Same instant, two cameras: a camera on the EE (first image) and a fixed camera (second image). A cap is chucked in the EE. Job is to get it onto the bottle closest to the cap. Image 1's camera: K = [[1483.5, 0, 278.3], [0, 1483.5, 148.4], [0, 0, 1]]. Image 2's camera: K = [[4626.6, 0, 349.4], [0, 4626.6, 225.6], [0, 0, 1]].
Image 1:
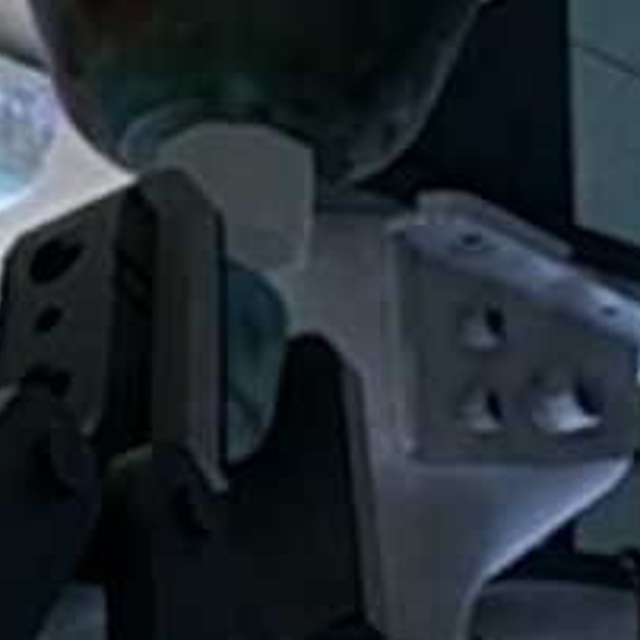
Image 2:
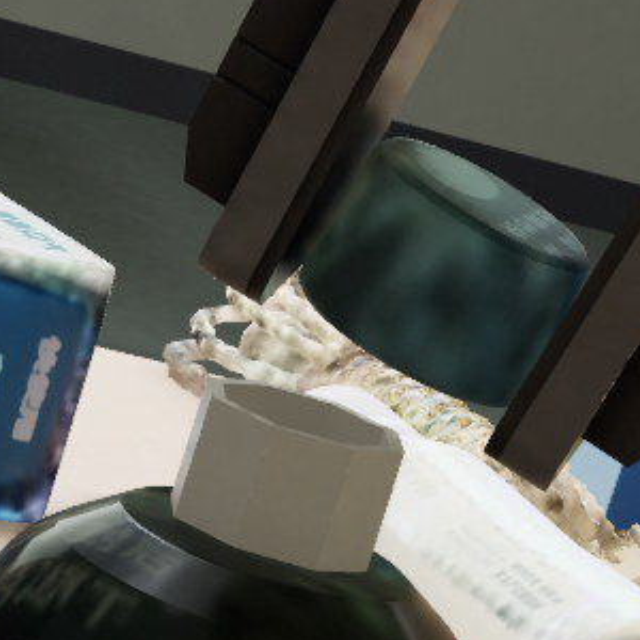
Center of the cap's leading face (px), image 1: (185, 302)
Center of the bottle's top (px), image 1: (229, 248)
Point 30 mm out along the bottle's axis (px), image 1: (207, 495)
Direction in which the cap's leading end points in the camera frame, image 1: [0.15, -0.76, 0.64]
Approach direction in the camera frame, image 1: [0.07, -0.88, 0.47]
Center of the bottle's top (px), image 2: (306, 414)
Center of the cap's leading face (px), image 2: (404, 341)
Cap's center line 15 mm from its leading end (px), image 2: (486, 203)
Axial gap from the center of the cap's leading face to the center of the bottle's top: 9.3 mm
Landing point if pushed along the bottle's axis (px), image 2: (373, 436)
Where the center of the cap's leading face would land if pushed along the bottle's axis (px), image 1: (192, 228)

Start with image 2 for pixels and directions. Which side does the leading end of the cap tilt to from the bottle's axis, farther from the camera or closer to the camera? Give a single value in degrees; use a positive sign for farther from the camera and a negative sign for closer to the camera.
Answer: 4

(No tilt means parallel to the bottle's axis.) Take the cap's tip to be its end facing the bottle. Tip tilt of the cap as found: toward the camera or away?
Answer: As found, the tip is tilted 4° away from the camera.

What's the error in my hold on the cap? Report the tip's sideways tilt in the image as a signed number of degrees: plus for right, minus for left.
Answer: -12°

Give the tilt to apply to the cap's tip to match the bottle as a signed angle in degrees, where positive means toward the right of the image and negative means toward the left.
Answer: +12°
